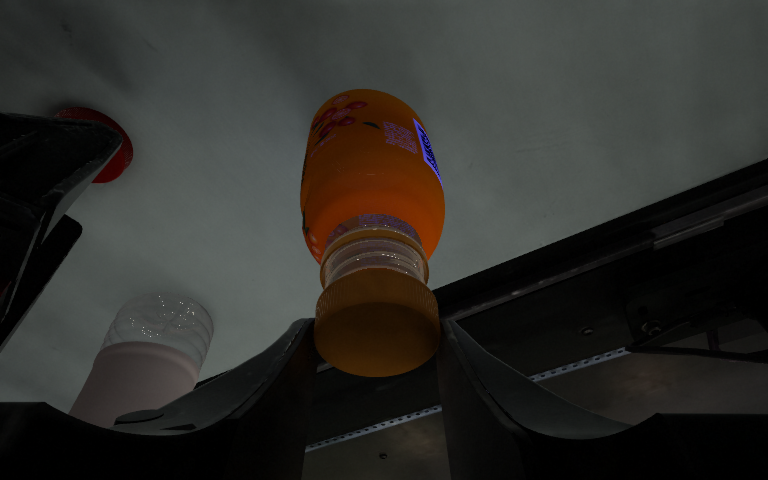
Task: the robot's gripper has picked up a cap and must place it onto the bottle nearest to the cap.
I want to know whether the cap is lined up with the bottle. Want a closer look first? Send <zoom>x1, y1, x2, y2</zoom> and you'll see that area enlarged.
<zoom>270, 210, 480, 420</zoom>
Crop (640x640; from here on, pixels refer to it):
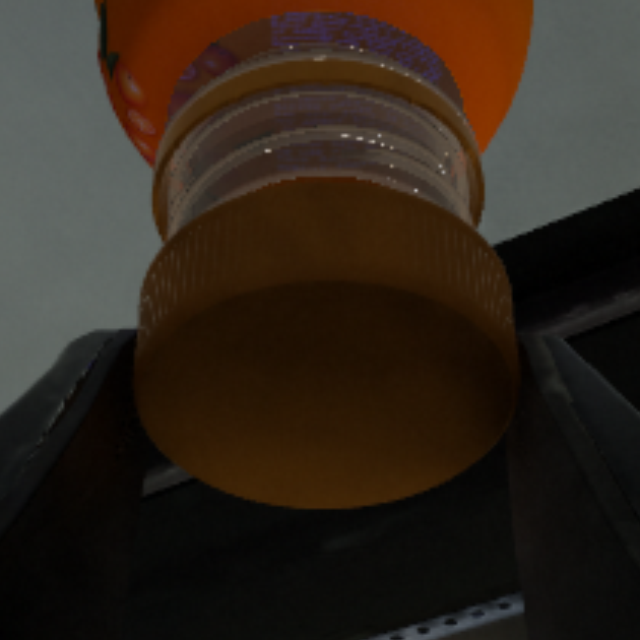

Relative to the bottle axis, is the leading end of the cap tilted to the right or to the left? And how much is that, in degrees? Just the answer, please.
right, 1 degree

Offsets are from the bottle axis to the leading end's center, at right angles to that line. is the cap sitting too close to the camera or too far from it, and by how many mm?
too close to the camera, 3 mm

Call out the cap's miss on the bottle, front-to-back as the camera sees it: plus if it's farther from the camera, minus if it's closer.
-3 mm

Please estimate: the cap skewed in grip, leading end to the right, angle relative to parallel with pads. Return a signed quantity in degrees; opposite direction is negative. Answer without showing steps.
-1

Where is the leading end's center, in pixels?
(326, 314)

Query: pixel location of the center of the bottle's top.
(321, 275)

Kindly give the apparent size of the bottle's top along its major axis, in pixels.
294 px

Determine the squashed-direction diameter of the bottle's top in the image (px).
197 px

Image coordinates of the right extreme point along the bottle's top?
(469, 269)

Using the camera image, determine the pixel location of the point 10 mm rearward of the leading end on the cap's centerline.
(327, 390)

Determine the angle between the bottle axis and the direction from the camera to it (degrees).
48 degrees

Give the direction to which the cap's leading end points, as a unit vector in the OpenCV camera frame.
[-0.02, -0.65, 0.76]

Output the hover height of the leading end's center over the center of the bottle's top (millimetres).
8 mm

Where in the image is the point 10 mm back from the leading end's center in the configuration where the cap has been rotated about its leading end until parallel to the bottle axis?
(328, 390)

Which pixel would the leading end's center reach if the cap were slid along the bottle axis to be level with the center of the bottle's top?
(324, 256)
